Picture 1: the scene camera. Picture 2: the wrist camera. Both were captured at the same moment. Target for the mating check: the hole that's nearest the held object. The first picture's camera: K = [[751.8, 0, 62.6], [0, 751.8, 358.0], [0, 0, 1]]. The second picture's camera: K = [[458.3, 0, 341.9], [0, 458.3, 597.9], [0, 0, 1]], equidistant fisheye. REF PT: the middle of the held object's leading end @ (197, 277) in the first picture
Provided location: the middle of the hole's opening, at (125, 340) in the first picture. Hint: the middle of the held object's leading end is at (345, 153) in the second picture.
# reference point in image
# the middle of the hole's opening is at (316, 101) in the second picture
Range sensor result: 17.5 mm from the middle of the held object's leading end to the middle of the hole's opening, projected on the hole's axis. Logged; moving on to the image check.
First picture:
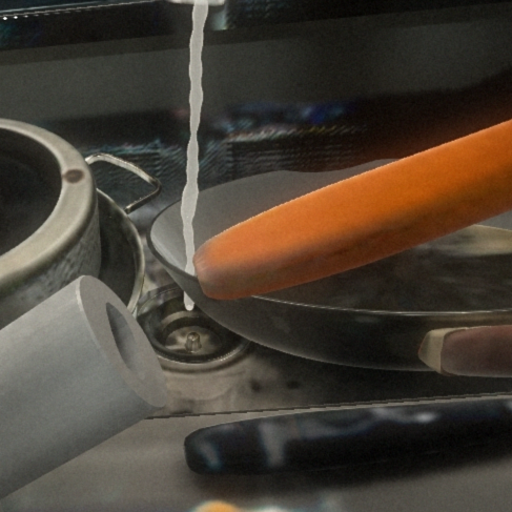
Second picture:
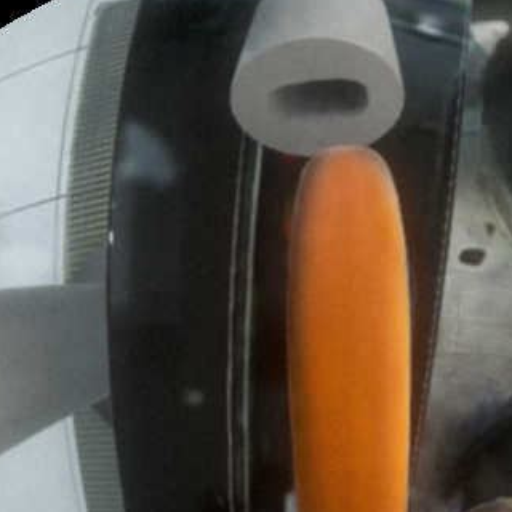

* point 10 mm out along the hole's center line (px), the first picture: (168, 313)
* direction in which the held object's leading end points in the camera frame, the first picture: [-0.93, 0.33, 0.17]
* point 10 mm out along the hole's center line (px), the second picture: (315, 129)
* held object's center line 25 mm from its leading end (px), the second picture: (349, 288)
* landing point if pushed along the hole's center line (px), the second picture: (344, 102)
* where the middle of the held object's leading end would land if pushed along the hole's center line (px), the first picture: (122, 324)

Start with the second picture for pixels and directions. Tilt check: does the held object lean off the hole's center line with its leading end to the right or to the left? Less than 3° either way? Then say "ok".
ok

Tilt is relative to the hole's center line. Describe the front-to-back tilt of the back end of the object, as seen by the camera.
Leaning away from the camera

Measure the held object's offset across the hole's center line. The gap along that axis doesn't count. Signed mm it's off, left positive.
-5 mm

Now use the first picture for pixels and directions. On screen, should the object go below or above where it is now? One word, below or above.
below

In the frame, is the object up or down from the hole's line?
It's up from the line in the frame.
